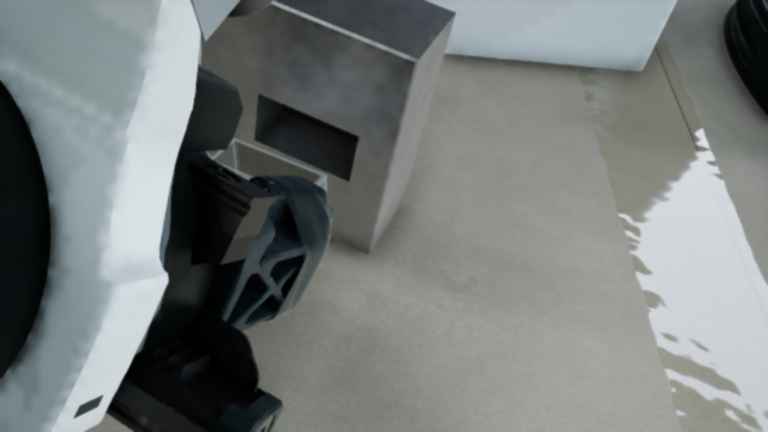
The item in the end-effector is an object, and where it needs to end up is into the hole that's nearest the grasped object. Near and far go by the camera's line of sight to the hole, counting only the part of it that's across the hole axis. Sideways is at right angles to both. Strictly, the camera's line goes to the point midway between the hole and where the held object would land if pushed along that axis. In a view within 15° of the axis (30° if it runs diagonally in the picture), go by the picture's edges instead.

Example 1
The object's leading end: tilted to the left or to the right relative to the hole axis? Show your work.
Leading end at (280, 177)
10 mm back along its center line: (258, 199)
If it were straight, that would be at (261, 199)
The difference has a component of 2.5 px to the left
At about 3.9 px/mm, that's 2.5 / 3.9 = 0.6 mm
Its rear end leans asin(0.6 / 10) = 3° that way, so its leading end points to the right
Answer: right
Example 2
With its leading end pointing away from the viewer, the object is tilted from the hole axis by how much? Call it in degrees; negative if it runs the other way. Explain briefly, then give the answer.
Leading end at (280, 177)
10 mm back along its center line: (258, 199)
If it were straight, that would be at (261, 199)
The difference has a component of 1.5 px away from the viewer
At about 2.48 px/mm, that's 1.5 / 2.48 = 0.6 mm
Its rear end leans asin(0.6 / 10) = 3° that way, so its leading end points toward the viewer
Answer: -3
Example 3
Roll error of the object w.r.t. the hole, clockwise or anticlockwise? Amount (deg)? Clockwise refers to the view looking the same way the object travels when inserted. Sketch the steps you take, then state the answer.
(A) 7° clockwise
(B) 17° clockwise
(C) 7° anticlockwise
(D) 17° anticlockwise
Across its leading end, its midline runs from (236, 159) to (326, 196)
Matched to the hole, that would run from (236, 154) to (326, 201)
So it's rolled about 7° anticlockwise
Answer: C
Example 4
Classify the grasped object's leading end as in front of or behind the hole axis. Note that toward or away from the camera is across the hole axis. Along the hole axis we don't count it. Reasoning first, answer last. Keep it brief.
Leading end at (280, 177), hole at (304, 138)
Gap along the axis ≈ 13.2 mm
Pushed straight in, it lands at (303, 151)
Its miss has a component of 10.2 px away from the viewer
Scale that way ≈ 2.54 px/mm
Offset = 10.2 / 2.54 = 4.0 mm
Answer: behind
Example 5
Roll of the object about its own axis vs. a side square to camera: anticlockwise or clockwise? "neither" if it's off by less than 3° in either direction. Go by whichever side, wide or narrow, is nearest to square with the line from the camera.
anticlockwise
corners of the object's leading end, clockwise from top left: (234, 137), (326, 174), (326, 217), (238, 180)
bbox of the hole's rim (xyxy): [254, 93, 358, 182]
